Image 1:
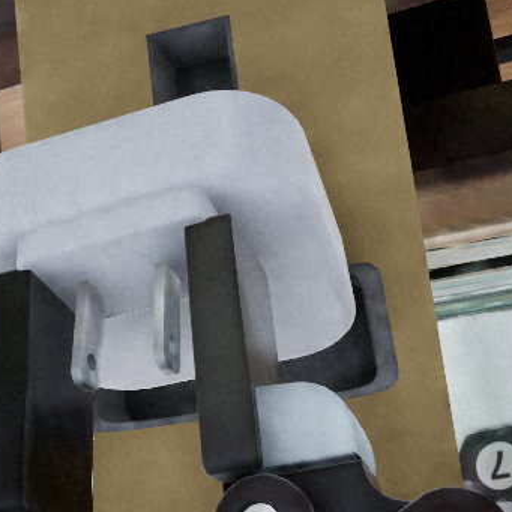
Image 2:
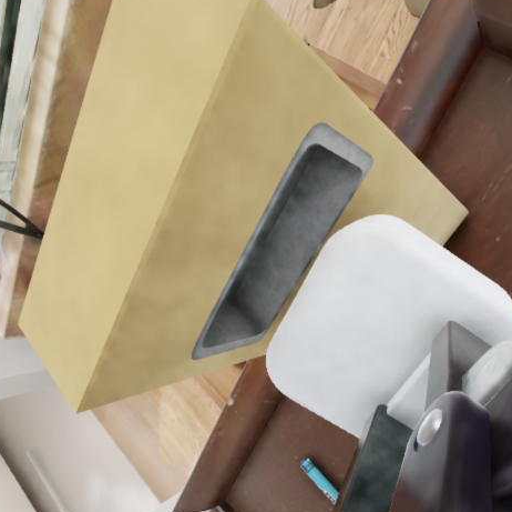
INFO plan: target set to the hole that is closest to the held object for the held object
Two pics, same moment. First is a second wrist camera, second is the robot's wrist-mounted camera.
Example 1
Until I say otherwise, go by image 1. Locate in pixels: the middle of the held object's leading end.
(221, 331)
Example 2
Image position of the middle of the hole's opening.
(226, 351)
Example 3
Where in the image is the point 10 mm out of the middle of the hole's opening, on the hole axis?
(214, 347)
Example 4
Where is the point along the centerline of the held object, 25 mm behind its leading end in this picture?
(179, 277)
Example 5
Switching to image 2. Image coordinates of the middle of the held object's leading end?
(306, 287)
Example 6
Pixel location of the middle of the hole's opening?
(280, 260)
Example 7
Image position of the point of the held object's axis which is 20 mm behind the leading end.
(364, 325)
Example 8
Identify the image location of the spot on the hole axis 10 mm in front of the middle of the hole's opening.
(303, 282)
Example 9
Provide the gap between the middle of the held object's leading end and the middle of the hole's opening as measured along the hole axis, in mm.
10
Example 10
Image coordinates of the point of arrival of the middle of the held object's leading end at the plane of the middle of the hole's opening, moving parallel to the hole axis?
(284, 265)
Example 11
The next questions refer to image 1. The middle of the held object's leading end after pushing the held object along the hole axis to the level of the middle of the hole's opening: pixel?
(232, 335)
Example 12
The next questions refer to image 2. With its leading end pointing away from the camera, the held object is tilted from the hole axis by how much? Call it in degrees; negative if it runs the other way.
-16.5
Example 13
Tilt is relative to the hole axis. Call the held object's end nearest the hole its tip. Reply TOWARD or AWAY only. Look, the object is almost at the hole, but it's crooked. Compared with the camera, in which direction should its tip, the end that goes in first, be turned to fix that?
AWAY
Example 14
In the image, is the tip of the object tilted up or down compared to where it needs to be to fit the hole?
down
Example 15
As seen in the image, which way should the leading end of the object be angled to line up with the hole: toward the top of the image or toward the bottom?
top
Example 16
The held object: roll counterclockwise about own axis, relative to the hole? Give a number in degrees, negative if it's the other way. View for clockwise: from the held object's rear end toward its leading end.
2.5
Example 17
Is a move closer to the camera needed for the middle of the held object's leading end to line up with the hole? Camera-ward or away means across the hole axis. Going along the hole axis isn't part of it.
yes
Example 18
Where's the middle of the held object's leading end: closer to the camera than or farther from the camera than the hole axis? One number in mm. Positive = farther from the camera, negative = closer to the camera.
4
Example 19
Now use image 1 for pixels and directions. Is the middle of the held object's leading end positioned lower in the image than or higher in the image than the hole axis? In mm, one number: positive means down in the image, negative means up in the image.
-3
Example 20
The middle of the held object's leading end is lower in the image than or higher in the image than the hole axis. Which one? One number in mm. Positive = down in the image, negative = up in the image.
-3
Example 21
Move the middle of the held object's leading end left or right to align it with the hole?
left
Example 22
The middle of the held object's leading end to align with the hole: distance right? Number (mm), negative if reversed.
-1
